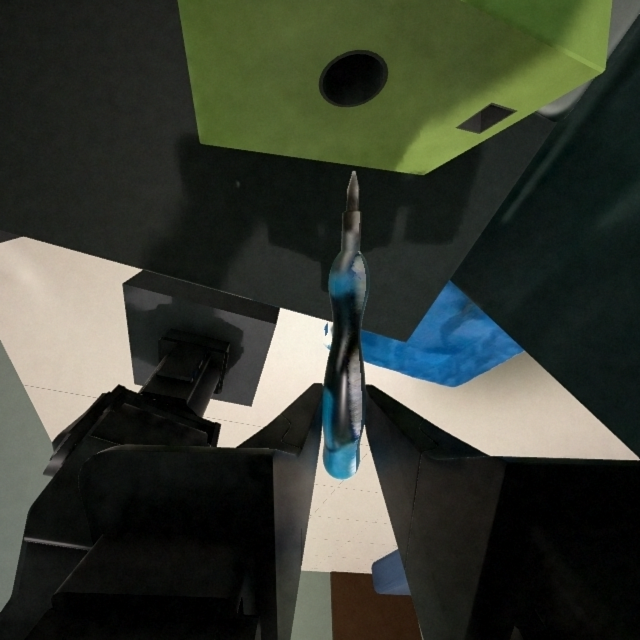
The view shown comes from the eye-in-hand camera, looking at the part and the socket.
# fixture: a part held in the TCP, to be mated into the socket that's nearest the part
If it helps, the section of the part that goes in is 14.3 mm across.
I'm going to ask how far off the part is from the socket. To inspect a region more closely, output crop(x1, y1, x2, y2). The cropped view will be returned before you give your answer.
crop(130, 10, 510, 390)
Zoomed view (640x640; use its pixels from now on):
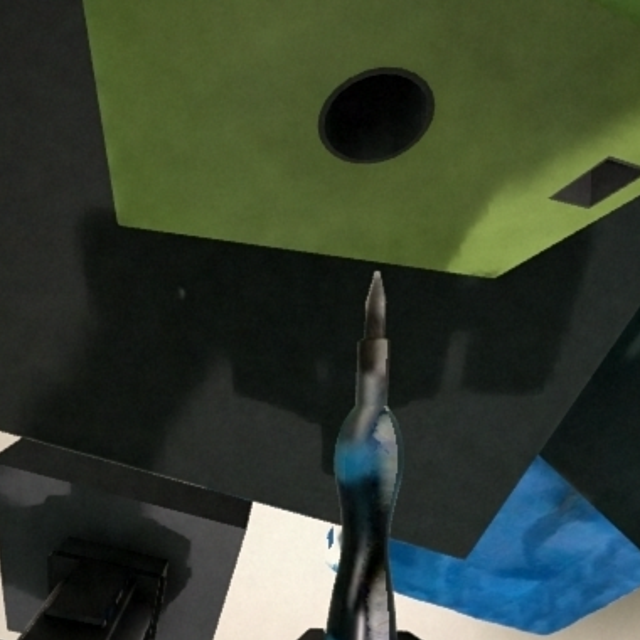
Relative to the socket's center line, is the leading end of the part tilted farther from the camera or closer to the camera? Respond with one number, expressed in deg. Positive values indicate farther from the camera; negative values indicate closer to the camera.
-10
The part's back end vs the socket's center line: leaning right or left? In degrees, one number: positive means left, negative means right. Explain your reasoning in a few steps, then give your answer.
Leading end at (377,271)
50 mm back along its center line: (364,532)
If it were straight, that would be at (386,544)
The difference has a component of 22.7 px left
At about 4.82 px/mm, that's 22.7 / 4.82 = 4.7 mm
Its back end leans asin(4.7 / 50) = 5° that way, so its leading end points right
So: 5
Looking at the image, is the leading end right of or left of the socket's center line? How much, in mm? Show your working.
Leading end at (377,271), socket at (375,122)
Gap along the axis ≈ 22.3 mm
Pushed straight in, it lands at (372,132)
Its miss has a component of 2.7 px left
Scale that way ≈ 6.06 px/mm
Offset = 2.7 / 6.06 = 0.4 mm
So: 0.4 mm left
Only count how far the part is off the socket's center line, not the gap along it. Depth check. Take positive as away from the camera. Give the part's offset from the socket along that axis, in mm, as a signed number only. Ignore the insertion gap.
+2.0
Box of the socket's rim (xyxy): [324, 74, 428, 159]
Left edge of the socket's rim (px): (324,131)
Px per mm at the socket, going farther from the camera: 4.8
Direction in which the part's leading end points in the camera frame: [0.01, -0.94, -0.33]
